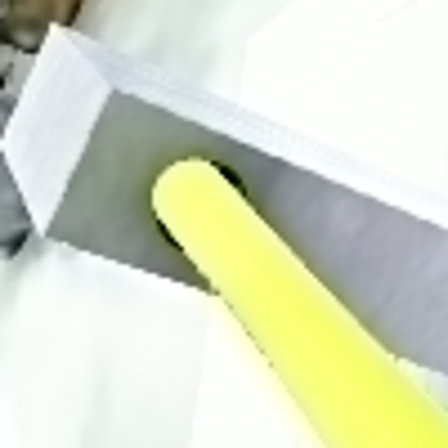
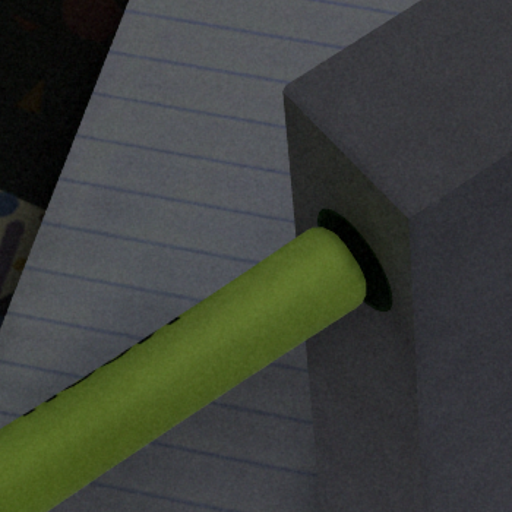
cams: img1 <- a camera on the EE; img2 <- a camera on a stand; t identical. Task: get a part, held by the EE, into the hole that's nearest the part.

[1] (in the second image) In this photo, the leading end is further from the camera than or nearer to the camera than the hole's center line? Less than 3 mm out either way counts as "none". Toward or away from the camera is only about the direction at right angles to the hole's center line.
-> Nearer
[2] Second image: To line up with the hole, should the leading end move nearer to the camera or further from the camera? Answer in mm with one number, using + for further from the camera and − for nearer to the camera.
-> 5.6
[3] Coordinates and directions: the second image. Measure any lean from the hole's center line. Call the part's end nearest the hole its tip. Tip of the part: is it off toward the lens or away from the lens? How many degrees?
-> Toward the lens, 8°
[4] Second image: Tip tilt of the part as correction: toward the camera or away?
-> As correction, the tip should be tilted 8° away from the camera.
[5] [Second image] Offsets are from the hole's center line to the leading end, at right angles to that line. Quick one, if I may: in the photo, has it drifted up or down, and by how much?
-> Up, 0.7 mm
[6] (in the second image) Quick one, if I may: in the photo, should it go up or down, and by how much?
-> Down, 0.7 mm
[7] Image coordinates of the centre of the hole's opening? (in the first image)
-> (202, 207)
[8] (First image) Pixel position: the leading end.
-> (183, 188)
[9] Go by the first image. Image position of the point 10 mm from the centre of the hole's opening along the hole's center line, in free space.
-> (223, 232)
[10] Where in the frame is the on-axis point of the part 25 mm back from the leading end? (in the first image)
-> (253, 273)
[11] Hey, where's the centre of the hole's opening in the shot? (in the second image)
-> (354, 260)
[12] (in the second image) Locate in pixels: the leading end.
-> (348, 257)
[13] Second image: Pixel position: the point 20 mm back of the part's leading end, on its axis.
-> (209, 348)
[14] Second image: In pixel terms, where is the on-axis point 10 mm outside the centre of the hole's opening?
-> (288, 303)
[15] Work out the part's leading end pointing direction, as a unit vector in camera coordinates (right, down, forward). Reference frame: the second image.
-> [0.83, -0.53, 0.19]
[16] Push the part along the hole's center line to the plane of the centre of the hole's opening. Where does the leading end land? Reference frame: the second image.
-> (364, 247)
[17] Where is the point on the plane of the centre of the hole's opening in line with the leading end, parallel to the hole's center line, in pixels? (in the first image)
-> (179, 182)
